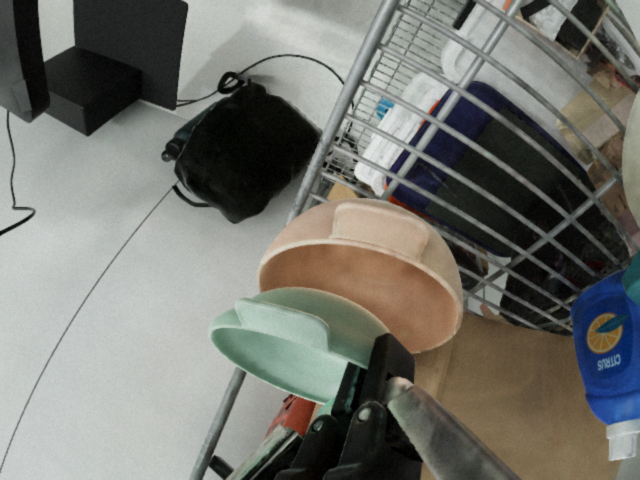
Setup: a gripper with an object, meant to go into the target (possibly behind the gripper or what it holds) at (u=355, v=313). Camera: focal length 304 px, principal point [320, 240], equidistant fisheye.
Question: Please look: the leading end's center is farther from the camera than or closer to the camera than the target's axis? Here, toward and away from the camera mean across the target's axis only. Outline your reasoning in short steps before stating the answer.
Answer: Leading end at [325, 323], target at [355, 313]
Gap along the axis ≈ 3.1 mm
Pushed straight in, it lands at [326, 319]
Its miss has a component of 13.5 px farther from the camera
Scale that way ≈ 0.74 px/mm
Offset = 13.5 / 0.74 = 18.2 mm
So: Farther

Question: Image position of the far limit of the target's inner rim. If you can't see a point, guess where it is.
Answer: [341, 347]

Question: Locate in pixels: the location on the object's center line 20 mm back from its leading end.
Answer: [314, 352]

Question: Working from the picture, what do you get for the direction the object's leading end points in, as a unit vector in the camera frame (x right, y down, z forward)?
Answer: [0.31, -0.72, 0.63]

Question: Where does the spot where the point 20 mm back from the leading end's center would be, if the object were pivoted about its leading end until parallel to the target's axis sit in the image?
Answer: [315, 352]
